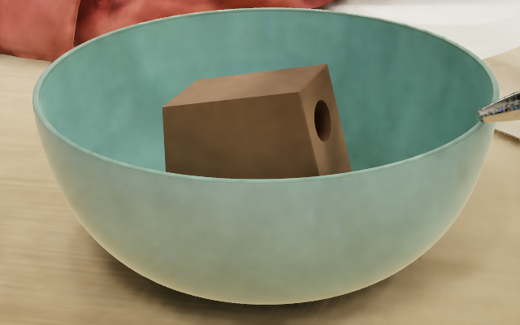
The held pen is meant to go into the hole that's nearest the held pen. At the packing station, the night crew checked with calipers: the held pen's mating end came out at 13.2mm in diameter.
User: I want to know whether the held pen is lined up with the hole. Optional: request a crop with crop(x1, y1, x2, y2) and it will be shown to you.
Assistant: crop(240, 0, 520, 280)
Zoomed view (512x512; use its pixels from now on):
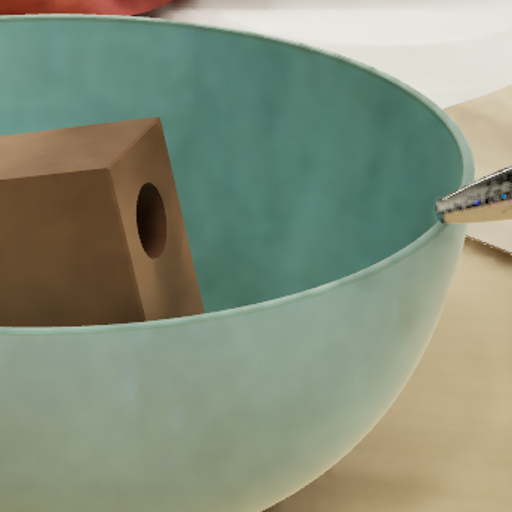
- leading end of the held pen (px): [437, 213]
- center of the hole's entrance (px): [151, 221]
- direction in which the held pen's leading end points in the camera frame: [-0.91, 0.25, 0.32]
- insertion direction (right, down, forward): [-0.90, 0.07, 0.44]
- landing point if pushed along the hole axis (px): [161, 238]
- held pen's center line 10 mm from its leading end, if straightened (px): [492, 207]
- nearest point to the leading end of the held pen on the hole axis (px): [429, 194]
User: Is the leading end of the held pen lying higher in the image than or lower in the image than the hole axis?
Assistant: lower
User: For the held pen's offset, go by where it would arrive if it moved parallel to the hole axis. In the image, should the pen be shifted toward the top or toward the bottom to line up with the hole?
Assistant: Toward the top
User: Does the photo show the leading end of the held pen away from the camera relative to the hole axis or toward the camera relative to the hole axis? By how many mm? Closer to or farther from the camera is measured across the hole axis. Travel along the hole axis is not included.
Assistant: away, 4.1 mm
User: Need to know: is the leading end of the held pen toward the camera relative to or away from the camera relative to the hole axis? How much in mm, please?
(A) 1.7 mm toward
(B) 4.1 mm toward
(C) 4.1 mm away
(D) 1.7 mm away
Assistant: C
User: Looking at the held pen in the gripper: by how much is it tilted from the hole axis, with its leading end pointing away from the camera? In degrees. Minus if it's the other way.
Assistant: -7
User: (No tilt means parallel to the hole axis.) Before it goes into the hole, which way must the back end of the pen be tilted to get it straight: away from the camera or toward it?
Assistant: The back end must be tilted 7° toward the camera.
